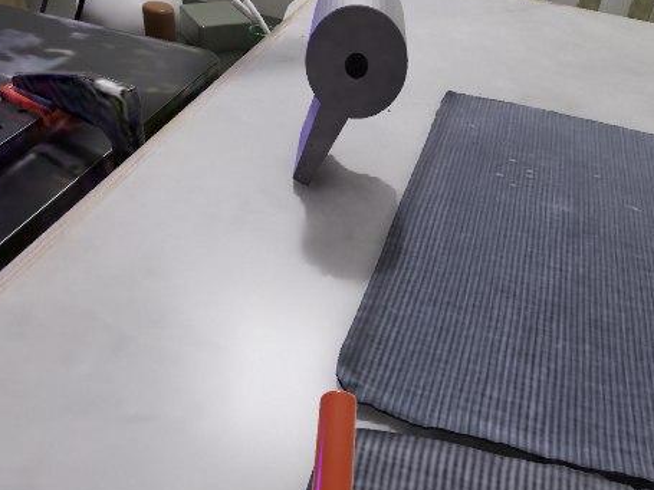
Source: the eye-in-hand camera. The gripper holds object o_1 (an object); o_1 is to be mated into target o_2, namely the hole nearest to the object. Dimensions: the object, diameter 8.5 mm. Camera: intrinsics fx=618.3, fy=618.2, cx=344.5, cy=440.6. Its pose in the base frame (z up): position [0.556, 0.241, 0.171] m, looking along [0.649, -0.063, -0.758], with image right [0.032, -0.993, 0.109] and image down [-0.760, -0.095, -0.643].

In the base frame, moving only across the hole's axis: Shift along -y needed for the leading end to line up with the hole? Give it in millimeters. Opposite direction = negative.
0
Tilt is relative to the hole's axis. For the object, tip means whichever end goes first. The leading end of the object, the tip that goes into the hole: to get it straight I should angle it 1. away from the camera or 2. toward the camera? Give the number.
1
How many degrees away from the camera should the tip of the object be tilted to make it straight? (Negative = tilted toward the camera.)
10°
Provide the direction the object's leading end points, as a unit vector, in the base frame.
[0.98, 0.00, 0.18]
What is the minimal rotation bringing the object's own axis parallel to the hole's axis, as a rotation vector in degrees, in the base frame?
[0, 10, 0]
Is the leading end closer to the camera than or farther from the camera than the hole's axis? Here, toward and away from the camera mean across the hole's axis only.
closer
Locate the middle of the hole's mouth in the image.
(356, 65)
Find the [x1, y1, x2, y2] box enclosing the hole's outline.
[344, 52, 368, 78]
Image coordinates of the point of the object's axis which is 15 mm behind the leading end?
(334, 457)
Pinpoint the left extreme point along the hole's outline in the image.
(344, 65)
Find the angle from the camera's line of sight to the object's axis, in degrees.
56 degrees
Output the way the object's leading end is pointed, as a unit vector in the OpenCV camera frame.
[0.05, -0.86, 0.50]
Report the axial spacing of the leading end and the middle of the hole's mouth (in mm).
229 mm
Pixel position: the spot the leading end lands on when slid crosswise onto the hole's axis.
(337, 419)
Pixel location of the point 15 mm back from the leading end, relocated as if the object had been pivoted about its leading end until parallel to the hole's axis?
(335, 450)
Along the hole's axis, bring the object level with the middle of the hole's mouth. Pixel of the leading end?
(357, 50)
